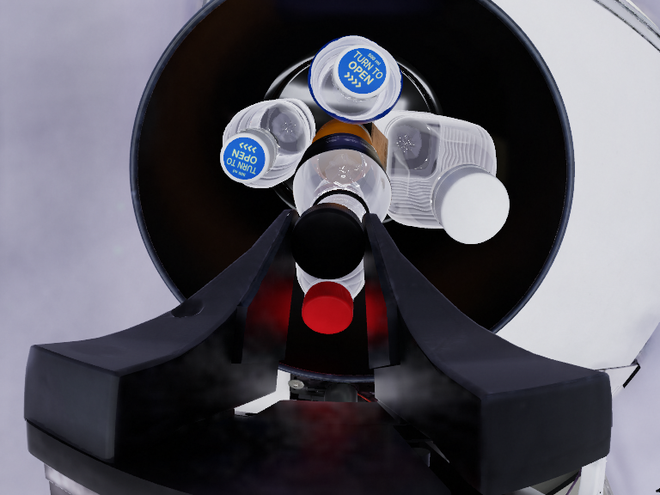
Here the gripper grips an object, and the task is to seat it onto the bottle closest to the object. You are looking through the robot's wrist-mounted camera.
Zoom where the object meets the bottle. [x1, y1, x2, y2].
[250, 170, 390, 310]
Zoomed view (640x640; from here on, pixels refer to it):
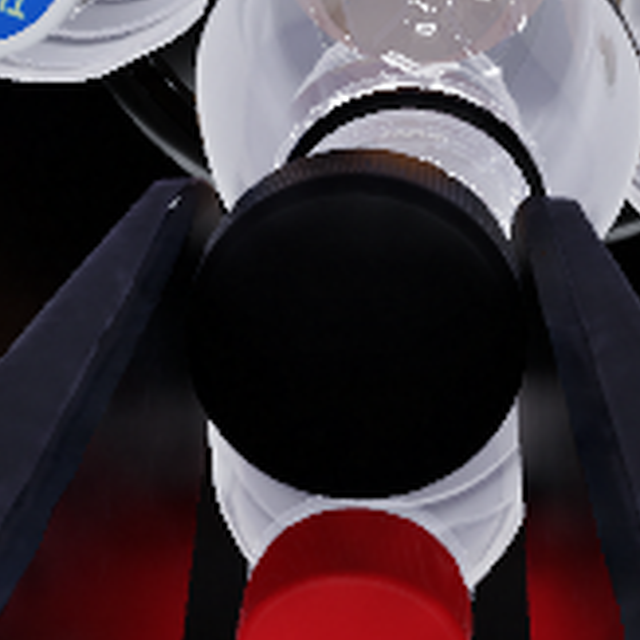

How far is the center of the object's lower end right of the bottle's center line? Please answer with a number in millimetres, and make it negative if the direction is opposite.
-3.9

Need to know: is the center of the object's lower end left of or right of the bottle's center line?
Left

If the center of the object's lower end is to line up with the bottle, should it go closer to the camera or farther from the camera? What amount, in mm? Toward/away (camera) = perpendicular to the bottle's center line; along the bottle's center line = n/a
Farther, 2.3 mm

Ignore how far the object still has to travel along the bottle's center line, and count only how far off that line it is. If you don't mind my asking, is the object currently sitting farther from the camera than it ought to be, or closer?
closer

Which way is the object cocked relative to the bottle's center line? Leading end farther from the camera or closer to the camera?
Farther

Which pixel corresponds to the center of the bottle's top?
(405, 268)

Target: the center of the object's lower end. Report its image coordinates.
(360, 306)

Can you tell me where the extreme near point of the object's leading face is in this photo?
(378, 147)

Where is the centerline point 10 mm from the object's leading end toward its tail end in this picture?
(355, 342)

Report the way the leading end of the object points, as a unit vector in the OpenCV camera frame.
[0.04, -0.33, 0.94]

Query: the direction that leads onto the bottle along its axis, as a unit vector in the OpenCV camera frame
[0.06, -0.46, 0.89]

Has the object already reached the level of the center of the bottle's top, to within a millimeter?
No

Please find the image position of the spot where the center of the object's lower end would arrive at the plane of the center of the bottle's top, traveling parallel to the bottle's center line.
(369, 242)
